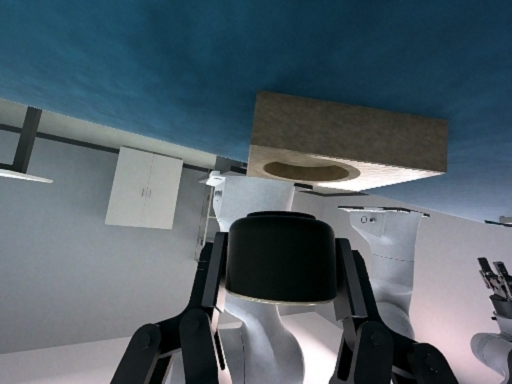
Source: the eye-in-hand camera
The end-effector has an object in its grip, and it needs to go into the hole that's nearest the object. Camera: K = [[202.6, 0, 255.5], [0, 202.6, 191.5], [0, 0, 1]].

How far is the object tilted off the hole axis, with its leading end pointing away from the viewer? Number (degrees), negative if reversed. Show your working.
Leading end at (280, 217)
30 mm back along its center line: (279, 271)
If it were straight, that would be at (274, 269)
The difference has a component of 2.0 px toward the viewer
At about 0.46 px/mm, that's 2.0 / 0.46 = 4.3 mm
Its tail end leans asin(4.3 / 30) = 8° that way, so its leading end points away from the viewer
=> 8
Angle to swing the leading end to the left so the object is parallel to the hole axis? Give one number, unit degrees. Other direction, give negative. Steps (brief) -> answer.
Leading end at (280, 217)
30 mm back along its center line: (279, 271)
If it were straight, that would be at (274, 269)
The difference has a component of 5.3 px to the right
At about 1.81 px/mm, that's 5.3 / 1.81 = 2.9 mm
Its tail end leans asin(2.9 / 30) = 6° that way, so its leading end points to the left
=> -6
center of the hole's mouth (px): (303, 172)
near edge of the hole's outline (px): (307, 160)
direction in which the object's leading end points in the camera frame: [0.05, -0.96, 0.27]
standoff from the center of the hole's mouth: 35.0 mm
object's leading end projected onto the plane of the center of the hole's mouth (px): (286, 159)
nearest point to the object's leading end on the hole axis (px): (299, 219)
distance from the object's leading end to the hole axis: 33.0 mm
